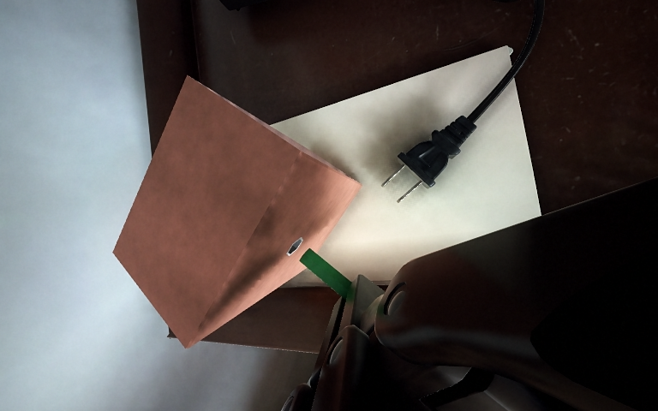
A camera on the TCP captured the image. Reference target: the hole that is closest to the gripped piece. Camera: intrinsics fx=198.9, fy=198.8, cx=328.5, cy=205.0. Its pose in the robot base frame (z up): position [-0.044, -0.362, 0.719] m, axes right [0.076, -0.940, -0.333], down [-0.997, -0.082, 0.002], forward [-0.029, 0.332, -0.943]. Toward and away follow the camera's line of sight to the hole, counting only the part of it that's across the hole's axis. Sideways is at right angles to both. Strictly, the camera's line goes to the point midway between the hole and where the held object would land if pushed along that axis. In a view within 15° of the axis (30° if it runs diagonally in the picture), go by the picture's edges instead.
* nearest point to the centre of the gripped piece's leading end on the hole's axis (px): (305, 255)
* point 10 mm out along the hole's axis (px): (311, 260)
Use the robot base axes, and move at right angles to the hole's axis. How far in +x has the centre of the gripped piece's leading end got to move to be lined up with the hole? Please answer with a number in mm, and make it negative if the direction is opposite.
-0.8
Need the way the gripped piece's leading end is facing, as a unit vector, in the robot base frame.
[0.53, 0.85, 0.09]
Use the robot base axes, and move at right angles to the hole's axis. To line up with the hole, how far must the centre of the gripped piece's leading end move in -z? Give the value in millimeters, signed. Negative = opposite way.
+1.8
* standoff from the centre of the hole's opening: 6.0 mm
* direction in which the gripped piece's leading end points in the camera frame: [-0.78, -0.59, 0.18]
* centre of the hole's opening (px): (295, 246)
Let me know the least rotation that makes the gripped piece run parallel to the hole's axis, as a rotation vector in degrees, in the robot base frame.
[-4, 3, 2]
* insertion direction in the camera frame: [-0.78, -0.57, 0.27]
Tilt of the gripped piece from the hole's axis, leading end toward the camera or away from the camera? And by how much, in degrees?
toward, 5°
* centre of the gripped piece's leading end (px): (304, 254)
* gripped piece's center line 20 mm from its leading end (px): (341, 285)
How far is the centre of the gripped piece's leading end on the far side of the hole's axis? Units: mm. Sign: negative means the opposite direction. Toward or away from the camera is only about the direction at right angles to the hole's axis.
-2.1
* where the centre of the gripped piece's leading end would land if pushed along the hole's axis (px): (294, 245)
